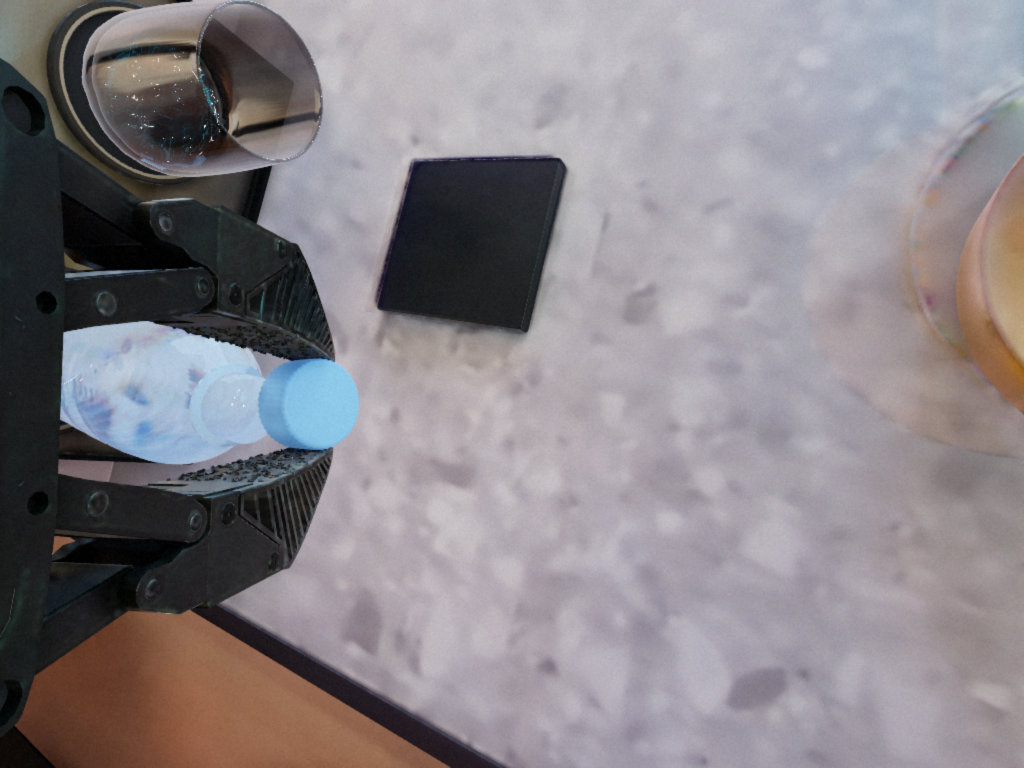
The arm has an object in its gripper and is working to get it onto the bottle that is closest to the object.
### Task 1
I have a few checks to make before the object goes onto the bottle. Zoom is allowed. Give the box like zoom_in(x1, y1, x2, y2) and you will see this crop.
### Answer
zoom_in(180, 300, 380, 500)
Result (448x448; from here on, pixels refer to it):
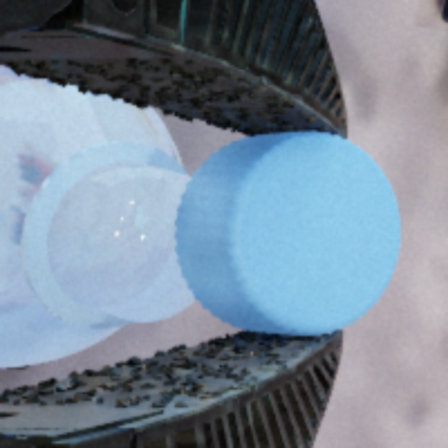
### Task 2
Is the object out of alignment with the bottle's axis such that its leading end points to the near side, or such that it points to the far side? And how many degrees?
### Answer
9° to the far side
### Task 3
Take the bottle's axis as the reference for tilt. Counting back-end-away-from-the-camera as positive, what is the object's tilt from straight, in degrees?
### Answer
-9 degrees
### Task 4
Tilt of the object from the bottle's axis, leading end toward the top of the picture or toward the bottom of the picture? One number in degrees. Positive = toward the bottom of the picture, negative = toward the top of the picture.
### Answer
+9
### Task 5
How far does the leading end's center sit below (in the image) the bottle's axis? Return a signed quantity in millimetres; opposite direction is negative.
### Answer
-6.7
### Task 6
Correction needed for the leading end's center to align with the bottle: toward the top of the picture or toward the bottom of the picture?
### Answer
down
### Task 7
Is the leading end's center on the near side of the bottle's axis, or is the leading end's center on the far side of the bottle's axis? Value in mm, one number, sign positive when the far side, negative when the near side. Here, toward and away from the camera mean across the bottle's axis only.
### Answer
-2.3
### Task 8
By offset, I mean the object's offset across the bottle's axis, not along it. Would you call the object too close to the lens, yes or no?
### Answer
Yes
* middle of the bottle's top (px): (158, 247)
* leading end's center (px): (267, 233)
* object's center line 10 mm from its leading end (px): (307, 233)
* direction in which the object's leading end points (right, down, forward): [-0.82, 0.02, 0.57]
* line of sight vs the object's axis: 34°
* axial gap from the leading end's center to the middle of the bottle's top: 25.5 mm
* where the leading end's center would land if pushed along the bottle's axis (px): (160, 204)
